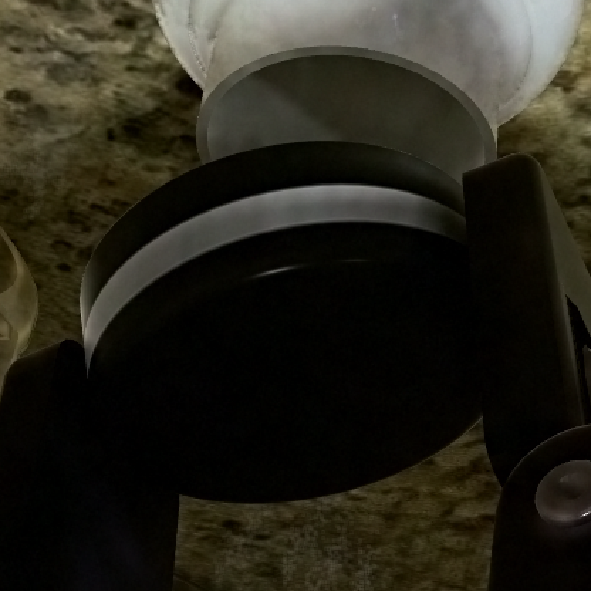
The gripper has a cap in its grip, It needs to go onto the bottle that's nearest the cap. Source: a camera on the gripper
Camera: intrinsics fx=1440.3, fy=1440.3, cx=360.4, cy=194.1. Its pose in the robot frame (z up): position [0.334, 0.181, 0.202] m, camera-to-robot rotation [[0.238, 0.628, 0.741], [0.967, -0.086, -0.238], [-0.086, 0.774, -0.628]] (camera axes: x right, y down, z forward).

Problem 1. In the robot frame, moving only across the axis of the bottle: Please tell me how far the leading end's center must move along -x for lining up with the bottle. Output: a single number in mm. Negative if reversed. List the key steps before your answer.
Move right ≈ 4.2 mm, along [0.34, 0.94, 0.00]
Move to the far side ≈ -1.0 mm, along [0.94, -0.34, 0.00]
x: 4.2 × 0.34 + -1.0 × 0.94 = 0.5 mm
Final answer: -0.5
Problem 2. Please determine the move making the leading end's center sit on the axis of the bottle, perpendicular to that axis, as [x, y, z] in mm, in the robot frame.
[0.5, 4.3, 0.0]
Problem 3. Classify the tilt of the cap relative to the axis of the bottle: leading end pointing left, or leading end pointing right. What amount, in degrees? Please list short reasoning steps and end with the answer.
Leading end at (287,279)
10 mm back along its center line: (305,362)
If it were straight, that would be at (274,365)
The difference has a component of 29.8 px right
At about 10.66 px/mm, that's 29.8 / 10.66 = 2.8 mm
Its tail end leans asin(2.8 / 10) = 16° that way, so its leading end points left
Final answer: 16 degrees left
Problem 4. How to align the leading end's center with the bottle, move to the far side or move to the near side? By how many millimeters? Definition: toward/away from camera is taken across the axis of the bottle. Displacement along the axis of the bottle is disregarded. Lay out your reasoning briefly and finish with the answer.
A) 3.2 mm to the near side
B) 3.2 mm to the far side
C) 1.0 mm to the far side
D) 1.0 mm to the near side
Leading end at (287,279), bottle at (345,153)
Gap along the axis ≈ 16.2 mm
Pushed straight on, it lands at (305,154)
Its miss has a component of 6.3 px to the far side
Scale that way ≈ 6.16 px/mm
Offset = 6.3 / 6.16 = 1.0 mm
Final answer: D
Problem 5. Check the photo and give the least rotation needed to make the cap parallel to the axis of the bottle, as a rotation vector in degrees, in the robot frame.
[16, -3, 0]
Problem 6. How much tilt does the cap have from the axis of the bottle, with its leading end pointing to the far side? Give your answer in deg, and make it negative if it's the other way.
3
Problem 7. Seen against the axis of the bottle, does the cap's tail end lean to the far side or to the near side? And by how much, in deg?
3 degrees to the near side
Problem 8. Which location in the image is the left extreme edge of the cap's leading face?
(79,298)
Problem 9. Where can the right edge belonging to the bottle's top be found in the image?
(495,173)
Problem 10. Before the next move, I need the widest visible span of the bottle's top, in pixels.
302
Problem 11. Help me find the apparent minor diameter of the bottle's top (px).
196
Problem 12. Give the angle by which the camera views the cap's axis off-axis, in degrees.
53
